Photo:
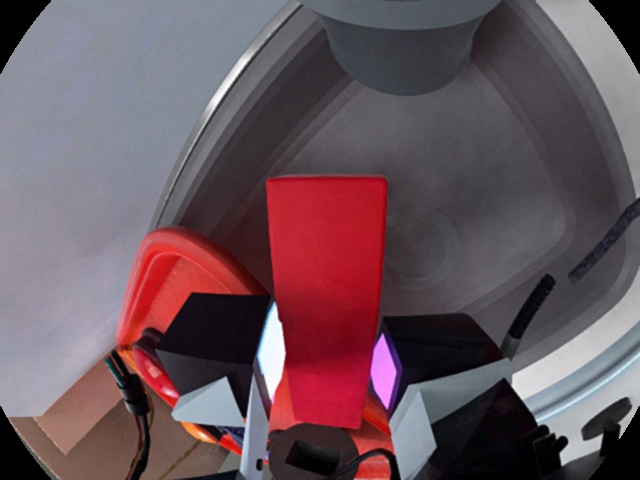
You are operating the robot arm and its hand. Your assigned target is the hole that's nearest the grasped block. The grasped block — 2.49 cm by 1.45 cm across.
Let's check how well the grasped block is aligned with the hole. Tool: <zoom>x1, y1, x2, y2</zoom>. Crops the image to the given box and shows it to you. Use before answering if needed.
<zoom>150, 100, 530, 480</zoom>
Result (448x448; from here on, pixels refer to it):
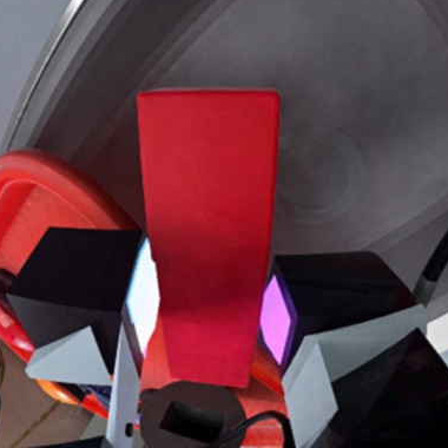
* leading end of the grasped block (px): (211, 367)
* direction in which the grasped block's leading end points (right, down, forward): [0.02, 0.95, 0.30]
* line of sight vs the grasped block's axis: 33°
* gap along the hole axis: 56.8 mm
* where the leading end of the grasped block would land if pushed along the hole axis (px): (209, 414)
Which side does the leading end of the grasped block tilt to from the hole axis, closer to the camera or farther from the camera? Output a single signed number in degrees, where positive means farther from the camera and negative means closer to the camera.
-6
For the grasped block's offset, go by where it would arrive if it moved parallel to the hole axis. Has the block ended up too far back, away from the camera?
Yes
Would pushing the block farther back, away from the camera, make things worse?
Yes
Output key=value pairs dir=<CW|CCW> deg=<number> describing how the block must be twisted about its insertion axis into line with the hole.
dir=CW deg=8
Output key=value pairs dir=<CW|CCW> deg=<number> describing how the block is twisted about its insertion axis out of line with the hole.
dir=CCW deg=8
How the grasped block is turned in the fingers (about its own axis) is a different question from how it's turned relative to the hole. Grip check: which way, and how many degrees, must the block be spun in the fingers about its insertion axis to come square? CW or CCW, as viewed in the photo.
CCW 11°
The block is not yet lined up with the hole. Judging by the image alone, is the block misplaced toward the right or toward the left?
Toward the right
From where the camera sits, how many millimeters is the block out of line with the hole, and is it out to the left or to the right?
7.9 mm, to the right
